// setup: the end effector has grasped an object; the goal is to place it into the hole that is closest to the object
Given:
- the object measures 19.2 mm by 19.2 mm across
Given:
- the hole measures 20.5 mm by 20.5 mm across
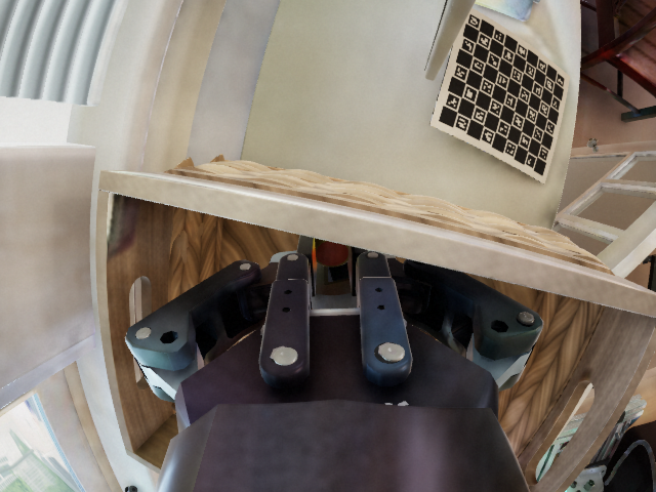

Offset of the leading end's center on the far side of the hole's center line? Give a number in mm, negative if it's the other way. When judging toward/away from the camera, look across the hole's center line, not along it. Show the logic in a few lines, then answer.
Leading end at (332, 256), hole at (346, 268)
Gap along the axis ≈ 8.5 mm
Pushed straight in, it lands at (335, 269)
Its miss has a component of 2.1 px to the far side
Scale that way ≈ 0.89 px/mm
Offset = 2.1 / 0.89 = 2.4 mm
Answer: 2.4
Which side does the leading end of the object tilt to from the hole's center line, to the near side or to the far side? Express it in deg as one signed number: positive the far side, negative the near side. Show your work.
Leading end at (332, 256)
10 mm back along its center line: (331, 241)
If it were straight, that would be at (327, 239)
The difference has a component of 1.8 px to the near side
At about 0.78 px/mm, that's 1.8 / 0.78 = 2.3 mm
Its tail end leans asin(2.3 / 10) = 13° that way, so its leading end points to the far side
Answer: 13
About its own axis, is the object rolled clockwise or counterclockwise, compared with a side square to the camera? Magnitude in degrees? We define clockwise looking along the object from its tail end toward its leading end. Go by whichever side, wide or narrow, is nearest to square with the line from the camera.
1° counterclockwise
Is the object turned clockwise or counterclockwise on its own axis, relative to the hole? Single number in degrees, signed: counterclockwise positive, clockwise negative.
-1
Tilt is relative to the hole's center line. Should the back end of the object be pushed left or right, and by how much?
Left, 11°
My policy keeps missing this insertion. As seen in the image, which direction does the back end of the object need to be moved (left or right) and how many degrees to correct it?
Left, 11 degrees
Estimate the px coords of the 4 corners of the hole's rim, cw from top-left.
(327, 263), (362, 255), (366, 273), (328, 282)
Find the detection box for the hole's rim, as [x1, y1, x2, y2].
[327, 255, 366, 282]
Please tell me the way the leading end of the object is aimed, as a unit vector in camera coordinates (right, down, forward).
[0.03, 0.79, 0.62]
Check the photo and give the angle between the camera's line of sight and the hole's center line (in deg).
60
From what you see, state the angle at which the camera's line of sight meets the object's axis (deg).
50
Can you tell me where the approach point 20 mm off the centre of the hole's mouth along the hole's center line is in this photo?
(337, 236)
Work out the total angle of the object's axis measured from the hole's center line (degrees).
18
